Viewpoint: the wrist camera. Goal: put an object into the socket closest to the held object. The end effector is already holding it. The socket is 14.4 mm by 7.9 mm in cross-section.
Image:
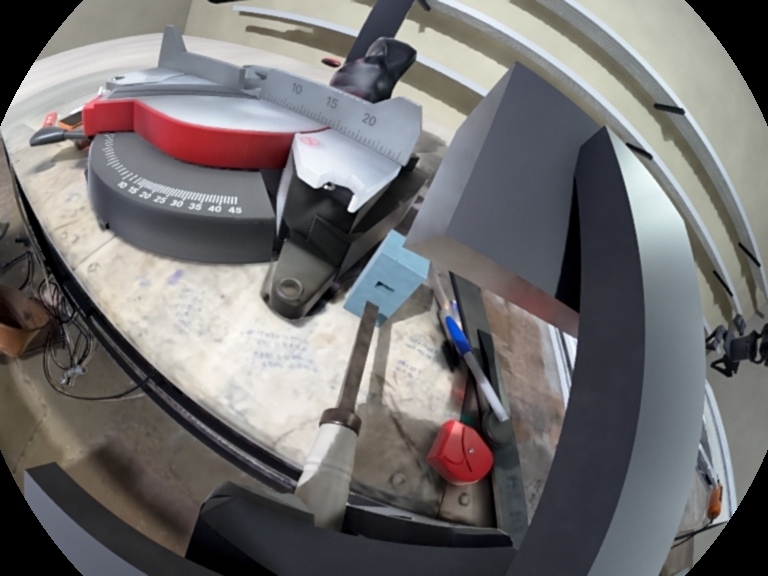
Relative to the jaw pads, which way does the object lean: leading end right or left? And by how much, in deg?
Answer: left, 1°
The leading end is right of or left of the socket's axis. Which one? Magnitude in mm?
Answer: left, 3.8 mm
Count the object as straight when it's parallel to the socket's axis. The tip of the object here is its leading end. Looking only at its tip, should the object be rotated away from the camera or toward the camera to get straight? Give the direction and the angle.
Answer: Toward the camera, 6°
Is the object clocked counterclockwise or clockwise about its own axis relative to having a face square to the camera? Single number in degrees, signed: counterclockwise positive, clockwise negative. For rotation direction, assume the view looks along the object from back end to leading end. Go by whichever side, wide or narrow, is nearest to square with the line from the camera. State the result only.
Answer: -16
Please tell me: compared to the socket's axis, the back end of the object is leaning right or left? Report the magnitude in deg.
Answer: right, 4°
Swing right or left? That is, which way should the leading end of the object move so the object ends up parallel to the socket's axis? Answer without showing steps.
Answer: right
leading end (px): [373, 303]
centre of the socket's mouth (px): [384, 288]
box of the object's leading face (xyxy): [366, 300, 379, 307]
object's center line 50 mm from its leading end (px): [358, 358]
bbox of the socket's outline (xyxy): [373, 280, 395, 296]
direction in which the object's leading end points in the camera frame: [0.15, -0.60, 0.79]
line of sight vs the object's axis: 41°
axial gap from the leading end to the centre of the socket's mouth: 18.0 mm
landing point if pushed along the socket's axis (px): [379, 287]
